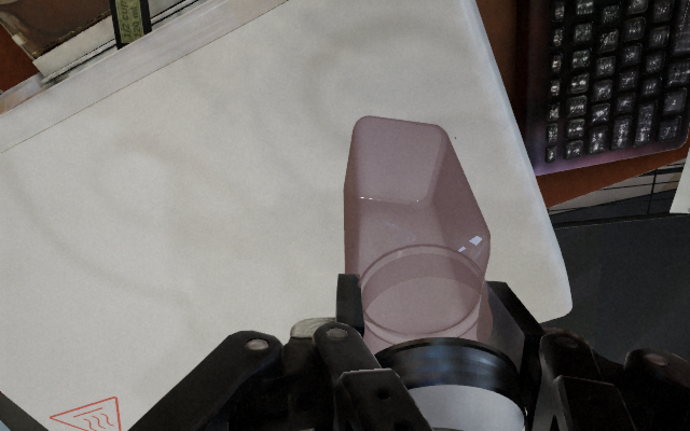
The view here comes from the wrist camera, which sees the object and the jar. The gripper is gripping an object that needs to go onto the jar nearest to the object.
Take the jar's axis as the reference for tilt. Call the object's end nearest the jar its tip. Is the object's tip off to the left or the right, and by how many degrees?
The right, 2°
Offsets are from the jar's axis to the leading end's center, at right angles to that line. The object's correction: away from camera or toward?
Toward the camera.
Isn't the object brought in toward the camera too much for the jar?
No
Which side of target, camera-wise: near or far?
Far.
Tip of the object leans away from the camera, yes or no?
No
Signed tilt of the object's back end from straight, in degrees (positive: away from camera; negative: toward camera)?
+10°
